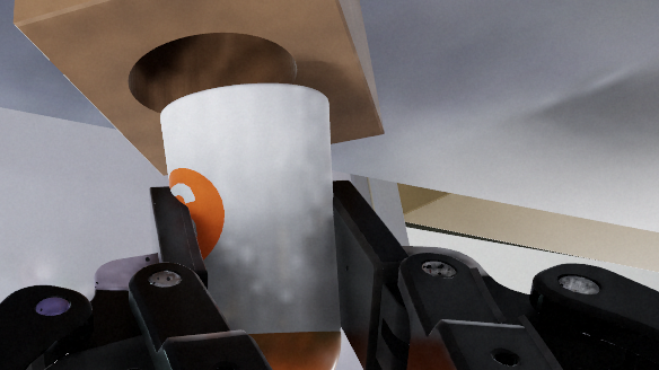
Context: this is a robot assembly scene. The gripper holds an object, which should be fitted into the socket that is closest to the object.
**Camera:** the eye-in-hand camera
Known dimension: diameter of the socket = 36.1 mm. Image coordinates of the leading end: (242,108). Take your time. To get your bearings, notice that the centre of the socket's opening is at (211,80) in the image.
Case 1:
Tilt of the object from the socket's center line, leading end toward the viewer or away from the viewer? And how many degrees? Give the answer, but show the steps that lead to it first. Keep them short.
If it were straight, the object would be seen about 61° from end-on
It's seen about 74° from end-on
Its back end leans 74 - 61 = 13° away from the viewer, so its leading end points toward the viewer
Answer: Toward, 13°
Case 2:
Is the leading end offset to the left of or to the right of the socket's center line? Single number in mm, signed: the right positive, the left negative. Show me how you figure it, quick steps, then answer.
Leading end at (242,108), socket at (211,80)
Gap along the axis ≈ 7.8 mm
Pushed straight in, it lands at (239,76)
Its miss has a component of 28.4 px to the right
Scale that way ≈ 4.7 px/mm
Offset = 28.4 / 4.7 = 6.0 mm
Answer: 6.0
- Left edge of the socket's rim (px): (128,87)
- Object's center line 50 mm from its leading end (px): (264,355)
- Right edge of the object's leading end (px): (328,101)
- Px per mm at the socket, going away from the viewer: 2.4
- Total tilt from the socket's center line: 12°
